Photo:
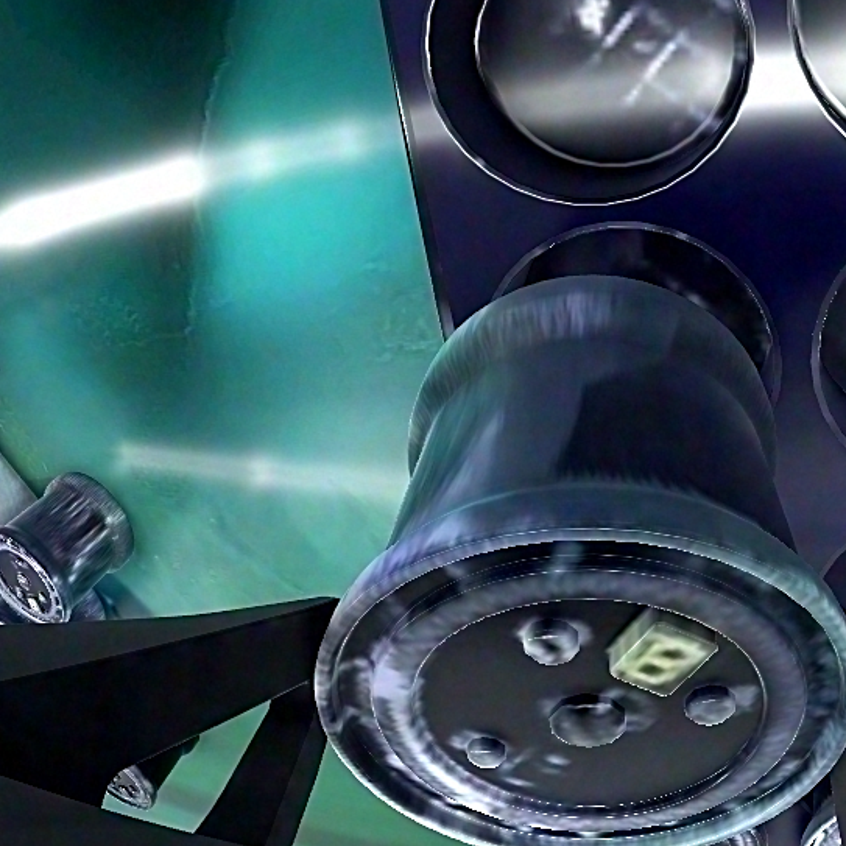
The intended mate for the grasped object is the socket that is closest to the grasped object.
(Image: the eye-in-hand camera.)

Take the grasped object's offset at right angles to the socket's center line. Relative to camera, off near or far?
Near
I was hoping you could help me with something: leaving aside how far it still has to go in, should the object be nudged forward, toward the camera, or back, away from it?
back
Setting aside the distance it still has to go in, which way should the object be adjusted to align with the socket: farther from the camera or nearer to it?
Farther
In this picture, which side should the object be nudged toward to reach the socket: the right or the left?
It should be nudged toward the right.
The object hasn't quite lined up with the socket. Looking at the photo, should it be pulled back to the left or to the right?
It should be pulled back to the right.
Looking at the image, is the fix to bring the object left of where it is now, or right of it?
The fix is to bring it right.
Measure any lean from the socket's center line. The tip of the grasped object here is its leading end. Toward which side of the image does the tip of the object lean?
Left
